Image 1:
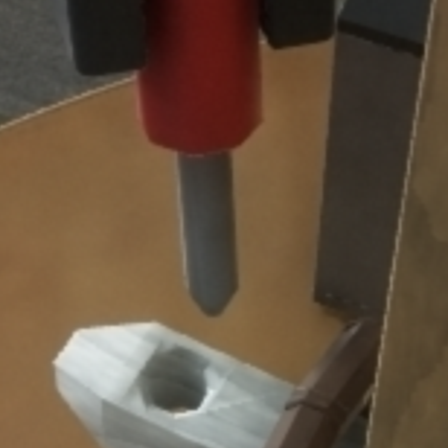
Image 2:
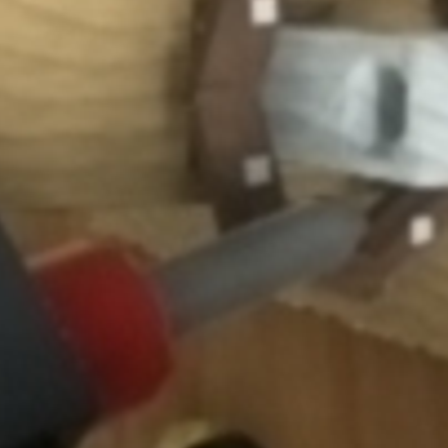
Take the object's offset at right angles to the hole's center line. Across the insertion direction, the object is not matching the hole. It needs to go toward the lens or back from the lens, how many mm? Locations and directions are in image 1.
Toward the lens, 9.2 mm.
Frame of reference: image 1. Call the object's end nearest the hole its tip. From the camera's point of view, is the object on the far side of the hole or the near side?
The far side
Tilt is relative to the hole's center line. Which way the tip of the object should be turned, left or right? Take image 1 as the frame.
It should be turned to the left.
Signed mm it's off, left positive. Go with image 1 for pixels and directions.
-4.4 mm
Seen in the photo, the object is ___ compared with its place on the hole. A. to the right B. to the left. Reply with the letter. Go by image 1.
A
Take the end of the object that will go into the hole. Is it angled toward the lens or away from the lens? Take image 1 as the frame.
Toward the lens
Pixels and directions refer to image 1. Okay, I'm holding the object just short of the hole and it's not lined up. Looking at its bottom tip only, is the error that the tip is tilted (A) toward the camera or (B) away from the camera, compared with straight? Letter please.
A
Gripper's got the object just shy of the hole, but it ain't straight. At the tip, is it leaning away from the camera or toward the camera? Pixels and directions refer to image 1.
Toward
